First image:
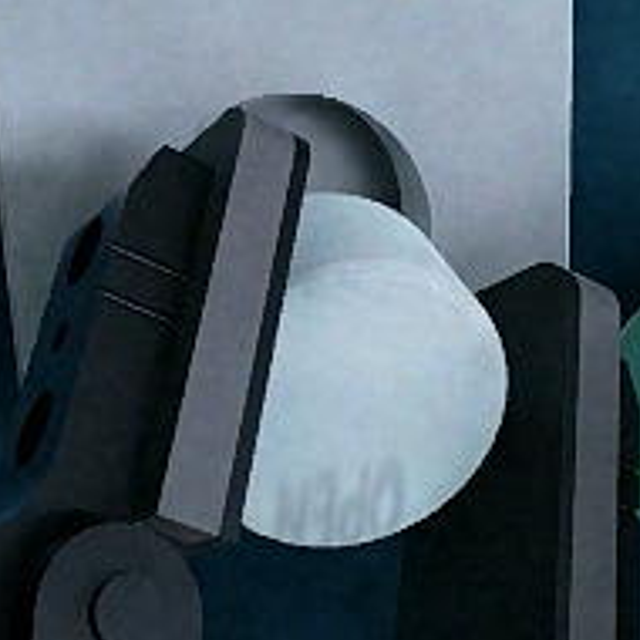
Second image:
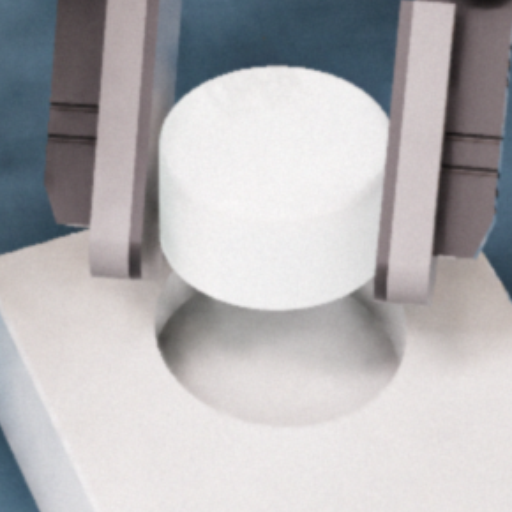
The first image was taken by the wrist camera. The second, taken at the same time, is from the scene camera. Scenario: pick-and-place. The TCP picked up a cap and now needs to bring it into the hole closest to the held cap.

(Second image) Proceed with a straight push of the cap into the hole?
No. Tilt the cap's tail end 4° right and 8° towards the camera, pivoting on its leading end. Move the cap 2 mm right and 6 mm towards the camera. Then guide it straight in.
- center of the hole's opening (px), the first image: (288, 243)
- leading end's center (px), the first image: (308, 331)
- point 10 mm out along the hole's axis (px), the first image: (311, 267)
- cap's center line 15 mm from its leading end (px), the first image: (350, 408)
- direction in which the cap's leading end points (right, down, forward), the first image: [-0.20, -0.39, 0.90]
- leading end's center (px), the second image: (276, 231)
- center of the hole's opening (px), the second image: (280, 325)
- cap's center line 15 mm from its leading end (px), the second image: (276, 144)
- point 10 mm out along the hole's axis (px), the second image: (285, 278)
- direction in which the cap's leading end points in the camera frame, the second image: [0.07, 0.74, 0.67]
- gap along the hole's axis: 12 mm
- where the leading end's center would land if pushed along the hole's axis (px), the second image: (270, 289)
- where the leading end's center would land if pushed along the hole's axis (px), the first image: (280, 297)
